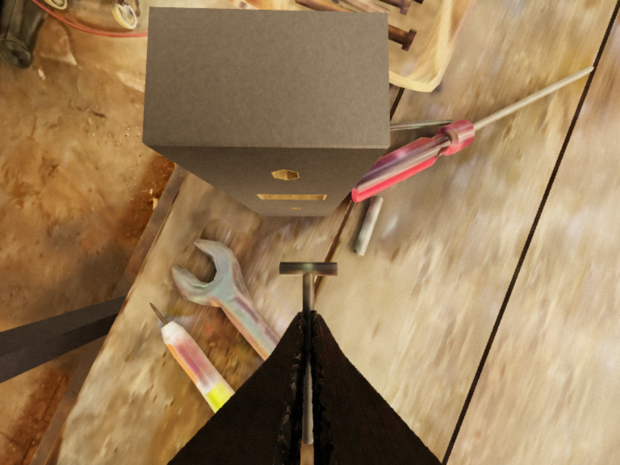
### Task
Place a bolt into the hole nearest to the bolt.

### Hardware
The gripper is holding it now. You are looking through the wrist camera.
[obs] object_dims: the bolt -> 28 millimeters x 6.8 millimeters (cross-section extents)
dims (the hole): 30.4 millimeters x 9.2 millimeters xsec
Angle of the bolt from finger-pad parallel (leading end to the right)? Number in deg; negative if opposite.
0

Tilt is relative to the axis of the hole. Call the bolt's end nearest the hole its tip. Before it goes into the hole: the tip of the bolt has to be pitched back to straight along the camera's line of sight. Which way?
Toward the lens

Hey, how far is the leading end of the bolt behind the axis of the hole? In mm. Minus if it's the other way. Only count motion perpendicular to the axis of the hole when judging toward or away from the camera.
1.9

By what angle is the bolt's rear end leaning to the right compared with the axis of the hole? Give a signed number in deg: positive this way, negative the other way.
0
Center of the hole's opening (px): (292, 197)
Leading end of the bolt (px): (308, 261)
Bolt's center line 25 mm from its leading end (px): (308, 314)
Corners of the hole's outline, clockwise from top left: (259, 194), (324, 195), (322, 199), (263, 199)
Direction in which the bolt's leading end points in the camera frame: [0.00, -1.00, 0.09]

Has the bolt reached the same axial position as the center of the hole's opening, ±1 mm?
No
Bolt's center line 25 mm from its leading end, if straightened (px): (308, 313)
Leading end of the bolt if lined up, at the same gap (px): (291, 262)
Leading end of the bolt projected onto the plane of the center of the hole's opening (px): (308, 198)
